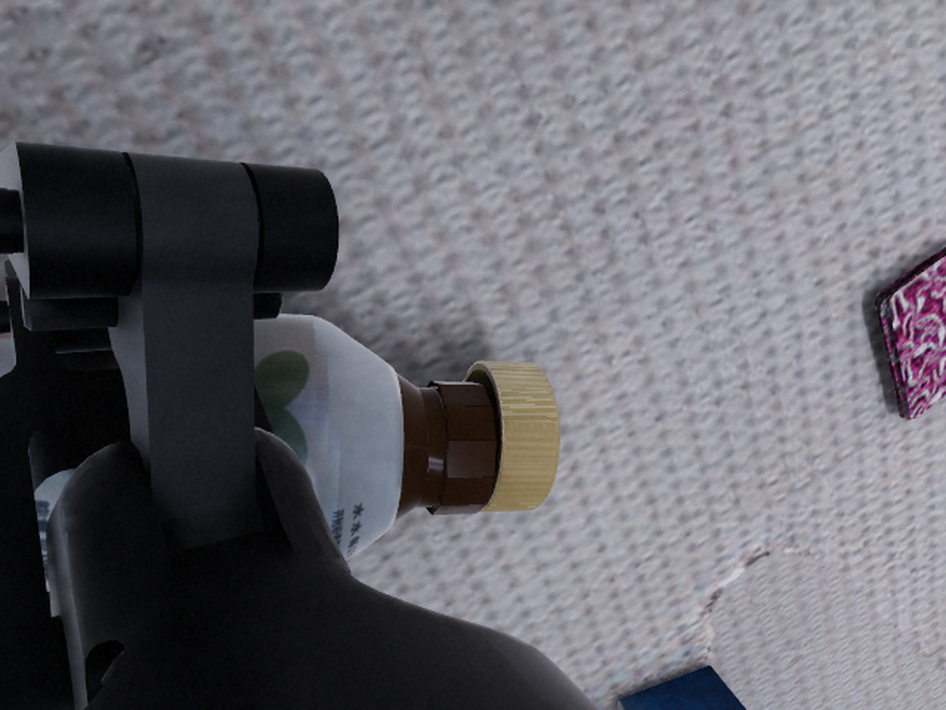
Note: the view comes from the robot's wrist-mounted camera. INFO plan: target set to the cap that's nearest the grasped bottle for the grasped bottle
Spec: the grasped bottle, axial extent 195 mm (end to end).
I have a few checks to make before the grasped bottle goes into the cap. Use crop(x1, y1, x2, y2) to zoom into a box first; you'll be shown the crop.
crop(210, 260, 560, 610)
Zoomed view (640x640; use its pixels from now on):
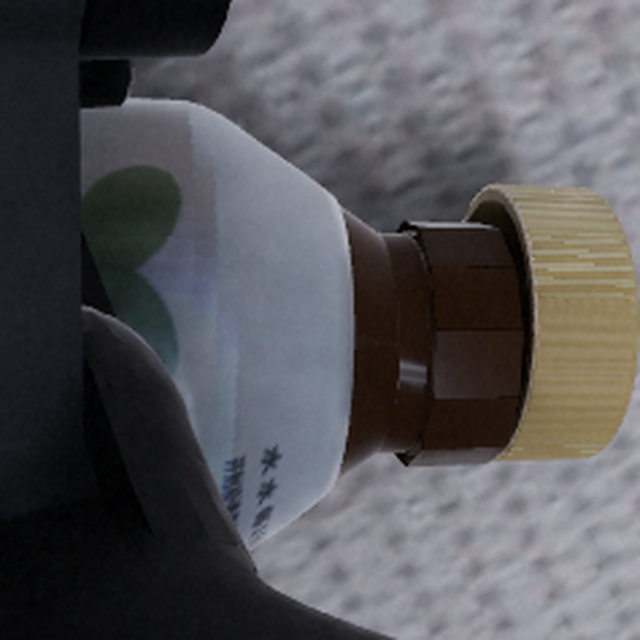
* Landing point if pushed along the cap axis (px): x=491, y=341
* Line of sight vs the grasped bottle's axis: 72 degrees
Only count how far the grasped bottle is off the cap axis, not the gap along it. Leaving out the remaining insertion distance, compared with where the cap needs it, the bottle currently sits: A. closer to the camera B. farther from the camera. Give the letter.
A
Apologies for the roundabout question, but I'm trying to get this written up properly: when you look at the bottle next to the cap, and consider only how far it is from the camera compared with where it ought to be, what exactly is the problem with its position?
It's too close to the camera
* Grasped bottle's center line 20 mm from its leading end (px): x=339, y=341
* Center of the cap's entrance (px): x=486, y=320
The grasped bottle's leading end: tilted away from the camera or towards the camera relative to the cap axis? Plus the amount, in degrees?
1 degree towards
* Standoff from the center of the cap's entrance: 1.1 mm
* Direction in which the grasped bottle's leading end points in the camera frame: [0.95, 0.04, 0.30]
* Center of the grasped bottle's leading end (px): x=483, y=341
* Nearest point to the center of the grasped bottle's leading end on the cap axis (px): x=479, y=320
